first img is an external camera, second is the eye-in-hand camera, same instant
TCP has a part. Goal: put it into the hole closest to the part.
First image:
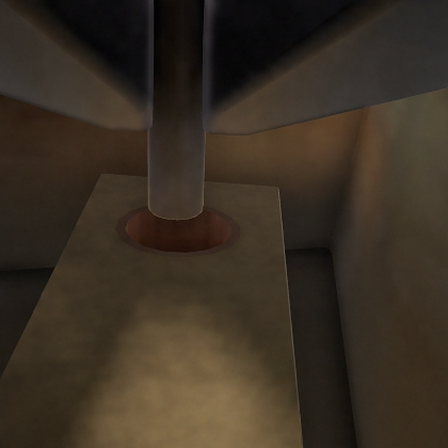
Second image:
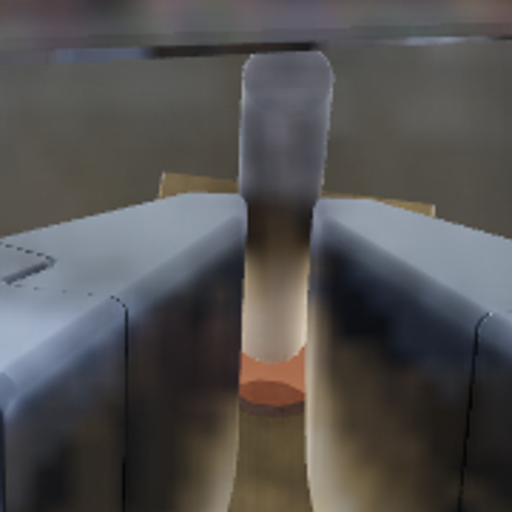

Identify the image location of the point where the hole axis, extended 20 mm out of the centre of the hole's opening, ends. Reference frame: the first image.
(184, 33)
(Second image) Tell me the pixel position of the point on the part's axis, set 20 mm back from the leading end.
(280, 187)
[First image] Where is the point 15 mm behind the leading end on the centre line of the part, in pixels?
(178, 63)
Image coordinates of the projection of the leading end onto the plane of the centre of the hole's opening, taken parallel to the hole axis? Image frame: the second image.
(269, 346)
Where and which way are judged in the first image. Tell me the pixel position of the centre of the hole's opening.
(179, 228)
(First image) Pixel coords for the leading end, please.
(175, 211)
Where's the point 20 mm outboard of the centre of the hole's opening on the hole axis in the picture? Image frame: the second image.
(287, 211)
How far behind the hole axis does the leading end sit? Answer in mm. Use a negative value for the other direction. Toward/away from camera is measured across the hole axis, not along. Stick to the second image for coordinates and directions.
-1
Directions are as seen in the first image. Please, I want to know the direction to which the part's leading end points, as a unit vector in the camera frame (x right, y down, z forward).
[-0.10, 0.91, 0.41]
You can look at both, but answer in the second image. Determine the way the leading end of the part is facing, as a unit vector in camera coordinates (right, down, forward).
[0.02, 0.52, 0.85]
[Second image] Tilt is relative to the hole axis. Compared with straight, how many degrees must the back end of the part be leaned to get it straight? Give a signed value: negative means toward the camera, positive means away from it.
-4°
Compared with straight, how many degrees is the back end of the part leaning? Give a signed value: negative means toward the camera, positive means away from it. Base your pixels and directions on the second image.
+4°
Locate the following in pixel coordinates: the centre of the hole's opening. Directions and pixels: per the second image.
(274, 339)
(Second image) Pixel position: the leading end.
(270, 333)
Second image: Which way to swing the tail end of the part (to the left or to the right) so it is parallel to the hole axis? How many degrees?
1° right
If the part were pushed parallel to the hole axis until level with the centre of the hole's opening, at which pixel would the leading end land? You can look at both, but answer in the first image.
(175, 230)
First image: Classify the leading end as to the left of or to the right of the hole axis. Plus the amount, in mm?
0 mm
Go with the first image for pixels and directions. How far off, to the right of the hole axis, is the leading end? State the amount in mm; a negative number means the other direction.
0
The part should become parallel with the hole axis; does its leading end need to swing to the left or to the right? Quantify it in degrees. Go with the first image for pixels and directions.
1° left
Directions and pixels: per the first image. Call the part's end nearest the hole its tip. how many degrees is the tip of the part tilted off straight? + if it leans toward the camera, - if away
+4°
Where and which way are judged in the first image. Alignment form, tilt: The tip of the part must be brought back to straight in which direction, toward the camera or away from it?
The tip must be brought back 4° away from the camera.
